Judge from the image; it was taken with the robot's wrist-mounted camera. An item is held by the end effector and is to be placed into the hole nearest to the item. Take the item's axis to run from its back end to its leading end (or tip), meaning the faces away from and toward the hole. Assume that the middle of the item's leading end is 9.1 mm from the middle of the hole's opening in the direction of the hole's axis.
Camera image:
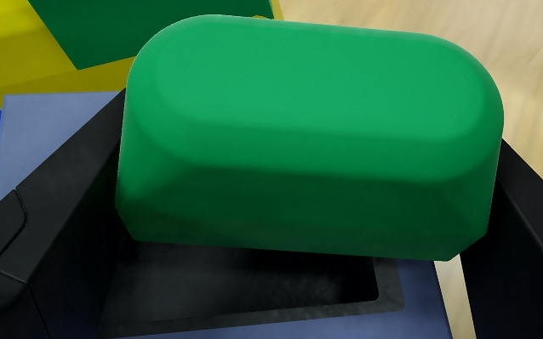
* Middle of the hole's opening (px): (217, 236)
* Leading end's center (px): (297, 177)
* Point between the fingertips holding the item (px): (293, 119)
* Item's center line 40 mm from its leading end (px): (323, 79)
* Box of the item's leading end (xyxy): [130, 98, 452, 262]
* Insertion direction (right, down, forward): [-0.12, 0.51, 0.85]
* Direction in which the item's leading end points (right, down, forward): [-0.09, 0.43, 0.90]
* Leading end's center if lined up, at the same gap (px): (217, 220)
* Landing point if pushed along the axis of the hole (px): (292, 195)
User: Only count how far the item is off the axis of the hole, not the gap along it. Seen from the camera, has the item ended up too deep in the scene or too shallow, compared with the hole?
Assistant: Too deep
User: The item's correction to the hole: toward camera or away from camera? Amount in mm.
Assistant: Toward camera, 12.5 mm.
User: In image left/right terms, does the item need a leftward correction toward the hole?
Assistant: Yes
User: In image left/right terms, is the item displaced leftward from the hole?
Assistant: No
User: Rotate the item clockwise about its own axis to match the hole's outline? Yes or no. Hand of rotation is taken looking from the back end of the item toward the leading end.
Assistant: No
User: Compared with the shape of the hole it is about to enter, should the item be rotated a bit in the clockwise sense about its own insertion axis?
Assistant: No
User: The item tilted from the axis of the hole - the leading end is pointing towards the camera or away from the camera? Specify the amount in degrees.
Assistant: Away, 5 degrees
